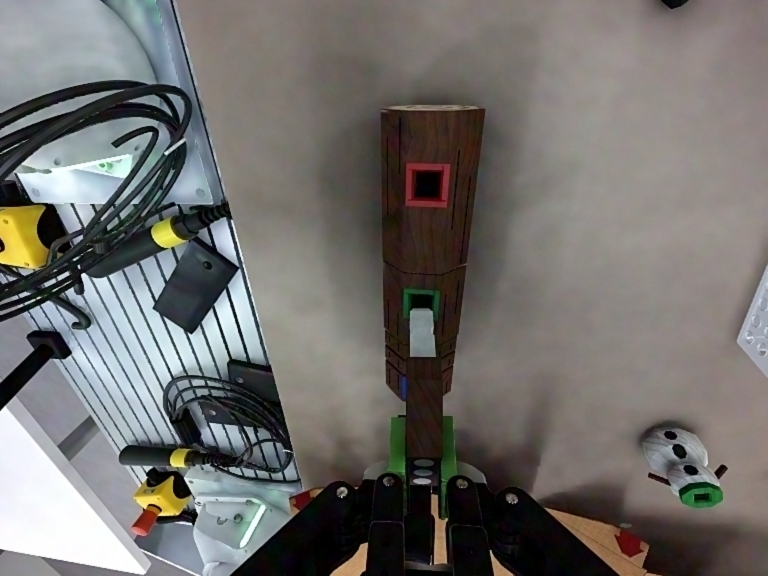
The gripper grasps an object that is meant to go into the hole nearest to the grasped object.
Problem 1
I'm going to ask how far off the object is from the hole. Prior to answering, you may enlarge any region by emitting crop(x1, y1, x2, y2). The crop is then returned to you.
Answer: crop(360, 270, 500, 410)
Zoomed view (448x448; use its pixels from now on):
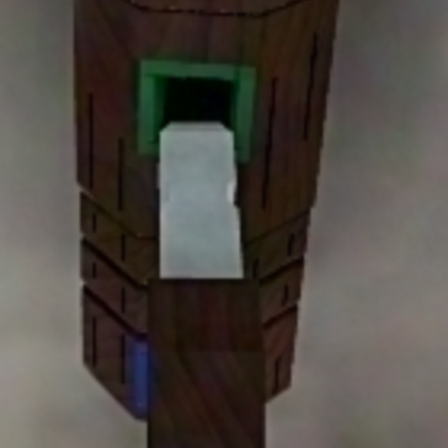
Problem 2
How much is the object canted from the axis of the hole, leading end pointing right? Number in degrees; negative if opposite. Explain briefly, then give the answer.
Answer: Leading end at (194, 139)
50 mm back along its center line: (204, 410)
If it were straight, that would be at (172, 350)
The difference has a component of 39.9 px right
At about 7.39 px/mm, that's 39.9 / 7.39 = 5.4 mm
Its rear end leans asin(5.4 / 50) = 6° that way, so its leading end points left
Answer: -6
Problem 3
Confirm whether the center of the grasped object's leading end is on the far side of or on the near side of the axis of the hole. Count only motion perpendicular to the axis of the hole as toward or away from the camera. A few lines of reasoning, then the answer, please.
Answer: Leading end at (194, 139), hole at (195, 111)
Gap along the axis ≈ 15.6 mm
Pushed straight in, it lands at (199, 91)
Its miss has a component of 21.2 px to the near side
Scale that way ≈ 4.58 px/mm
Offset = 21.2 / 4.58 = 4.6 mm
Answer: near side
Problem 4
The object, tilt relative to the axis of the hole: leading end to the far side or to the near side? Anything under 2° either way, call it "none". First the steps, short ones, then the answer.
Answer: If it were straight, the object would be seen about 34° from end-on
It's seen about 49° from end-on
Its rear end leans 49 - 34 = 15° to the far side, so its leading end points to the near side
Answer: near side
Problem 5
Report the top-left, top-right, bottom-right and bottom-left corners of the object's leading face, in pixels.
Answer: (165, 119), (225, 119), (222, 158), (164, 157)
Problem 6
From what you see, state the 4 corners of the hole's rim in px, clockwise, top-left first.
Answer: (158, 76), (235, 81), (231, 146), (156, 140)
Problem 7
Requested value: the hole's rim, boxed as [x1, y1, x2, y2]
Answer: [156, 76, 235, 146]
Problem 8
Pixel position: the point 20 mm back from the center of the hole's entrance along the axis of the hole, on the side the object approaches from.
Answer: (188, 175)
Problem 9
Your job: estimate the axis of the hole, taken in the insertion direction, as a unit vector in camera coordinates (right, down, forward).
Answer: [0.15, -0.50, 0.85]
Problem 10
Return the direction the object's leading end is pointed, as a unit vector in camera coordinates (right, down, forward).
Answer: [0.05, -0.71, 0.71]
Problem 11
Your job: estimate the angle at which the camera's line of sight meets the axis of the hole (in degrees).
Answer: 33°
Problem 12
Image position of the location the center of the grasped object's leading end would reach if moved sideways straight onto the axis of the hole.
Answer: (189, 160)
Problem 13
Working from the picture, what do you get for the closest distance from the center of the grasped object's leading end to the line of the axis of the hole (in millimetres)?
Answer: 4.7 mm
